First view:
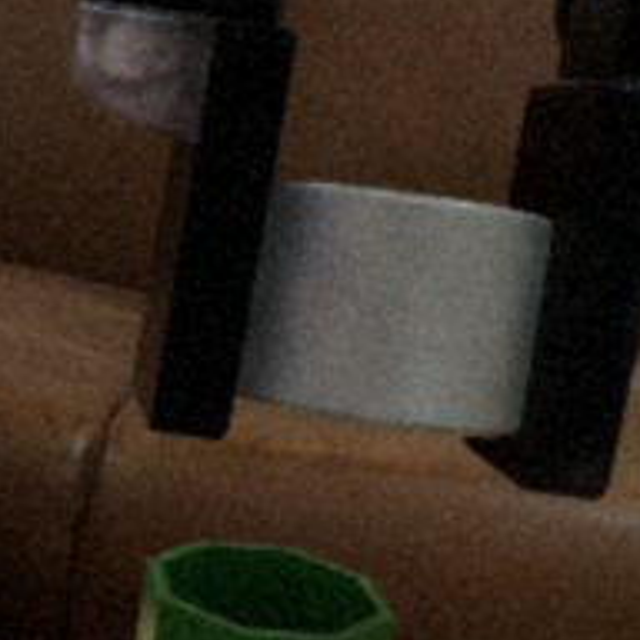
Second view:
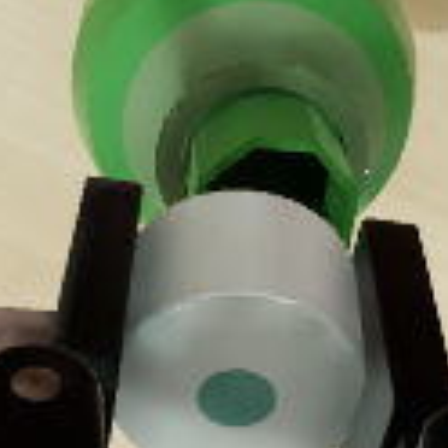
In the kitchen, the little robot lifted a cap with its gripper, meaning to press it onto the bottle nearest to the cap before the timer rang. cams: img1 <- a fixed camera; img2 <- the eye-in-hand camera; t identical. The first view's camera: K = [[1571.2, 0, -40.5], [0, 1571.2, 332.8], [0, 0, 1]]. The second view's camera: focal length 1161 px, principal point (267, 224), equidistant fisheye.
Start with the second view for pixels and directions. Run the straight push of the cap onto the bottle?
Not yet. Tilt the cap's rear end 6° right and 9° towards the camera, pivoting on its leading end. Move the cap 0.66 cm right. Then slide it straight on.

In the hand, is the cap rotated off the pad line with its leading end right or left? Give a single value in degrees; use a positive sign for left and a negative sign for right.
0
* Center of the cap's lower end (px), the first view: (357, 409)
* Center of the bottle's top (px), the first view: (267, 587)
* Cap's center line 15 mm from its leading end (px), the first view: (381, 256)
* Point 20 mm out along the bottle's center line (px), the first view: (297, 394)
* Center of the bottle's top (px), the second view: (275, 216)
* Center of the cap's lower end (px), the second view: (237, 285)
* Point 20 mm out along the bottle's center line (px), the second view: (290, 284)
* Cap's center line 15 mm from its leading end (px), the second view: (236, 365)
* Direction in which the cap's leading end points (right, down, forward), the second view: [-0.01, -0.58, 0.81]
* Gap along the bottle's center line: 1.87 cm
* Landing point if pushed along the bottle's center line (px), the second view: (228, 221)
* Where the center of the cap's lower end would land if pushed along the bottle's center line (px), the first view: (328, 586)

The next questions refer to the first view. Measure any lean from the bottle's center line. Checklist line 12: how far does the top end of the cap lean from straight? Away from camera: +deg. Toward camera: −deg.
11°

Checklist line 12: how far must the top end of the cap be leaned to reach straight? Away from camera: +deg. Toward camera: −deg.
-11°
